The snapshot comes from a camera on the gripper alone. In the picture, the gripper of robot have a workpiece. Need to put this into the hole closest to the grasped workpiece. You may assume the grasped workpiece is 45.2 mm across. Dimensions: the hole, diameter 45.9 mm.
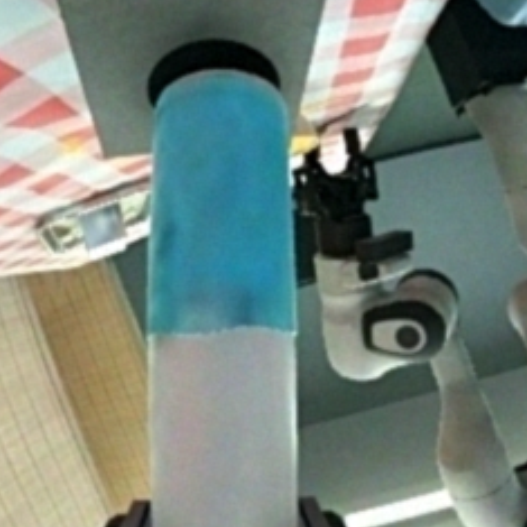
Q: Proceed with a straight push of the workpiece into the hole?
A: Not yet. Tilt the workpiece's back end 3 deg right and 7 deg toward the camera, pivoting on its leading end. Shift the workpiece 2.1 mm left and 5.1 mm toward the camera. Then push it straight in.
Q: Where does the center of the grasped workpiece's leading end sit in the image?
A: [220, 103]
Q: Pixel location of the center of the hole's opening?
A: [213, 87]
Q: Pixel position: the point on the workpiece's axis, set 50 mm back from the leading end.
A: [220, 230]
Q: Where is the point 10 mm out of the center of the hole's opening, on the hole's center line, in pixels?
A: [214, 107]
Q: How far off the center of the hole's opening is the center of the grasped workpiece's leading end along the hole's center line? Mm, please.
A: 3.5 mm
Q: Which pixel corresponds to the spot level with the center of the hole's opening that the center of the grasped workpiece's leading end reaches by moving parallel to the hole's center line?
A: [220, 97]
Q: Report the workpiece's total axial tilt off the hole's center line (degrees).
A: 8 deg
